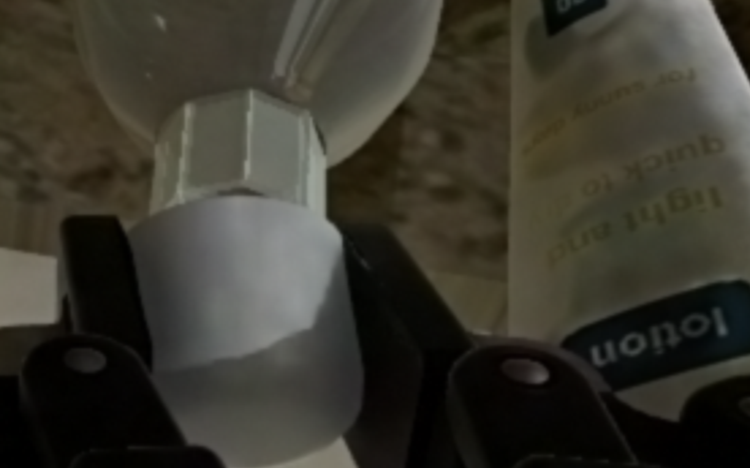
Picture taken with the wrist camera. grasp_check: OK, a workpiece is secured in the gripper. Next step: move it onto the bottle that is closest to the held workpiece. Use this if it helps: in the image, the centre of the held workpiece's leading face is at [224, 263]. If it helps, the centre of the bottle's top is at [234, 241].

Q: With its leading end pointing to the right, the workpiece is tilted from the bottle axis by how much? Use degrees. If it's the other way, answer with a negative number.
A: -8

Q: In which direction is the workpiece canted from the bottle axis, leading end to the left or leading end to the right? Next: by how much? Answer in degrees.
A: 8° left

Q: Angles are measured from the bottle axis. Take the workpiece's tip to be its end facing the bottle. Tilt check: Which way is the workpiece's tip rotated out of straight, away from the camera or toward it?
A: The tip is rotated 9° toward the camera.

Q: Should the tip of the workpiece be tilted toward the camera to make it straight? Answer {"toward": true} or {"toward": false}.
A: {"toward": false}

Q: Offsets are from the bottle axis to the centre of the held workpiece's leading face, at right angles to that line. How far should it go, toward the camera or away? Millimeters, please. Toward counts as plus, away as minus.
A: -10 mm

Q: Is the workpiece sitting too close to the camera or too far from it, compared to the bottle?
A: Too close
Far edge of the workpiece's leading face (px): [218, 325]
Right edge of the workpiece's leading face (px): [346, 257]
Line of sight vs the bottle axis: 46°
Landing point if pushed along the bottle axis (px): [229, 186]
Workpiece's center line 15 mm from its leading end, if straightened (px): [217, 358]
